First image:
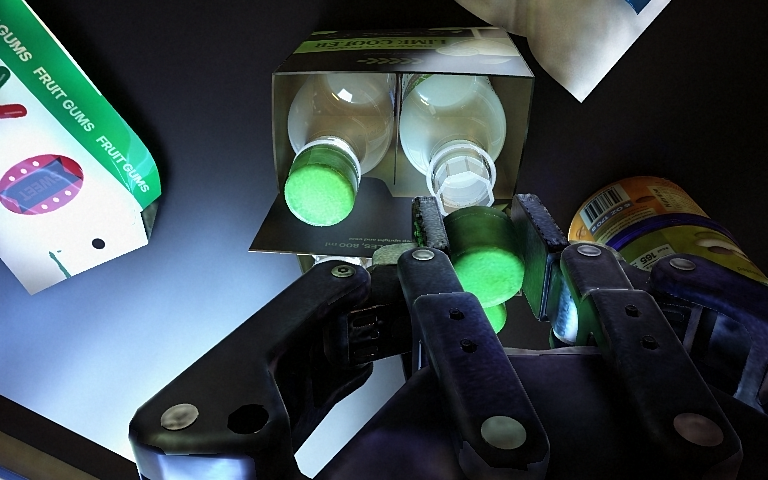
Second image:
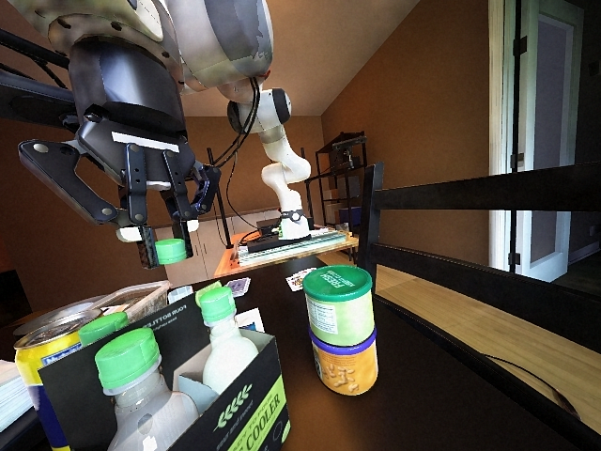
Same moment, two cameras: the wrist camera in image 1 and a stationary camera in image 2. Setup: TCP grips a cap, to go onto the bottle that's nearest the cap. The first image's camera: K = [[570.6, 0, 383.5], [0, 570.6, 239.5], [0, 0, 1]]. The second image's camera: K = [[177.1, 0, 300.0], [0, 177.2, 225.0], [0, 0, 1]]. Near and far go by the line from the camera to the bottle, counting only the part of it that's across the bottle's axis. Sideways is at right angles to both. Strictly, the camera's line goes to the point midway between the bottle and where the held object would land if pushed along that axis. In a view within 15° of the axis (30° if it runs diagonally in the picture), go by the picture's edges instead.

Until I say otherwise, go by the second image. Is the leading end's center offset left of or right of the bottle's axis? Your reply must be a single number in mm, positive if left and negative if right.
0.9
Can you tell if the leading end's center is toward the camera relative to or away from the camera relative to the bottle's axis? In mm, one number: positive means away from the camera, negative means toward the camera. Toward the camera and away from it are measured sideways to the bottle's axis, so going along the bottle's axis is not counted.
2.0
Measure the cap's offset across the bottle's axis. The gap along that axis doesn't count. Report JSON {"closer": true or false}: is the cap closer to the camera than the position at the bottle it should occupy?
{"closer": false}
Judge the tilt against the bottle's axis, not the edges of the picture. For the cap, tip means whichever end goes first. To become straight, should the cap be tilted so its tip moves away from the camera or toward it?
It should be tilted so its tip moves toward the camera.
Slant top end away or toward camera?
away
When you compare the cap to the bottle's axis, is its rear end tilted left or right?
Right
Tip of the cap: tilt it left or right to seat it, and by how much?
Right by 6.1°
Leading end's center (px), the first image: (473, 239)
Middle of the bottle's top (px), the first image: (464, 197)
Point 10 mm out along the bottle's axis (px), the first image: (467, 210)
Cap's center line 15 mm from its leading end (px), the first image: (481, 273)
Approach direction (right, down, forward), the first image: [0.04, -0.51, 0.86]
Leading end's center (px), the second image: (170, 259)
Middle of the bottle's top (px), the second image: (180, 290)
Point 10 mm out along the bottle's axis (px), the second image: (177, 281)
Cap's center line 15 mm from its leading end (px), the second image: (169, 244)
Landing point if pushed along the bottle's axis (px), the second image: (178, 290)
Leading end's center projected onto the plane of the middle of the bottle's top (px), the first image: (464, 192)
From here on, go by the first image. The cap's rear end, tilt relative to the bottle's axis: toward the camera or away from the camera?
Away
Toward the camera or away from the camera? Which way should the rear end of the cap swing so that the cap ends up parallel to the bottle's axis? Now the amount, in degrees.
Toward, 9.8°
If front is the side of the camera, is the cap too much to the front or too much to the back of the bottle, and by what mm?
Too much to the front, 2.1 mm.
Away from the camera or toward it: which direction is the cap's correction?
Away from the camera.
